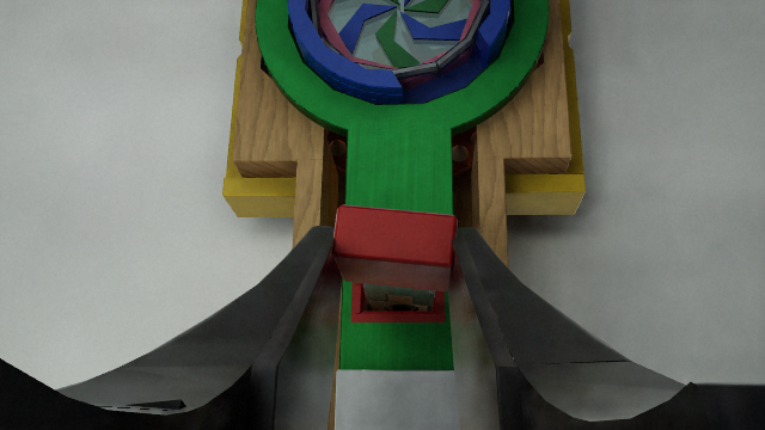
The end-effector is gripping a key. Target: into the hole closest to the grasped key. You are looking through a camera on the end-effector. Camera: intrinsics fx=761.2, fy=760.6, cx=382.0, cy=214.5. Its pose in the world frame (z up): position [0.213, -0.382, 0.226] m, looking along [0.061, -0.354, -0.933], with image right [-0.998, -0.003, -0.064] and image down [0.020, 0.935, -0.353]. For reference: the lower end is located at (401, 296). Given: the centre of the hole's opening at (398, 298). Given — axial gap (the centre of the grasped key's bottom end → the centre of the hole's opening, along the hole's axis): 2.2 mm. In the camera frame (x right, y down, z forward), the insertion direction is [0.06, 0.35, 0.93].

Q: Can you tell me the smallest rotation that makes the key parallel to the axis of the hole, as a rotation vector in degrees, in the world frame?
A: [2, 1, 0]

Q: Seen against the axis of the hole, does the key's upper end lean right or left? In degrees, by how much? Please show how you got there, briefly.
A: Lower end at (401, 296)
50 mm back along its center line: (395, 237)
If it were straight, that would be at (389, 226)
The difference has a component of 5.0 px right
At about 5.51 px/mm, that's 5.0 / 5.51 = 0.9 mm
Its upper end leans asin(0.9 / 50) = 1° that way, so its lower end points left
Answer: right, 1°

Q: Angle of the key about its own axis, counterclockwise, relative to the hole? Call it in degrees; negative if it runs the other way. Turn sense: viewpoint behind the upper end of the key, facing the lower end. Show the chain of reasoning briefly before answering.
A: Across its lower end, its midline runs from (371, 293) to (430, 299)
Matched to the hole, that would run from (371, 296) to (430, 296)
So it's rolled about 6° clockwise
Answer: -6

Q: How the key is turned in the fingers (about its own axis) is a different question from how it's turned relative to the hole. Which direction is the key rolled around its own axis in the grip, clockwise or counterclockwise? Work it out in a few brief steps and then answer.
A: Across its lower end, its midline runs from (371, 293) to (430, 299)
Square in the fingers, that would run from (371, 296) to (430, 296)
So it's rolled about 5° clockwise
Answer: clockwise

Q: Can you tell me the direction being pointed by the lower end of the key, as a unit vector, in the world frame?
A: [0.02, -0.04, -1.00]

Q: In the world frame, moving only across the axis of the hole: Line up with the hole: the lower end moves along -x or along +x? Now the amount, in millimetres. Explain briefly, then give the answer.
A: Move right ≈ -0.9 mm, along [-1.00, 0.00, 0.00]
Move toward the bottom of the picture ≈ -0.1 mm, along [0.00, 1.00, 0.00]
x: -0.9 × -1.0 + -0.1 × 0.0 = 0.9 mm
Answer: +x, 0.9 mm

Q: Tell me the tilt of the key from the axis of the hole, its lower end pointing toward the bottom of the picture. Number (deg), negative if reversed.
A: -2

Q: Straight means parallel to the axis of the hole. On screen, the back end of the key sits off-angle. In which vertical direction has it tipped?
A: Down
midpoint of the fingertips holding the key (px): (395, 219)
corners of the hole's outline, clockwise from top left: (362, 285), (433, 285), (433, 311), (362, 311)
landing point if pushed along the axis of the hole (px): (401, 298)
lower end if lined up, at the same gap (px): (397, 296)
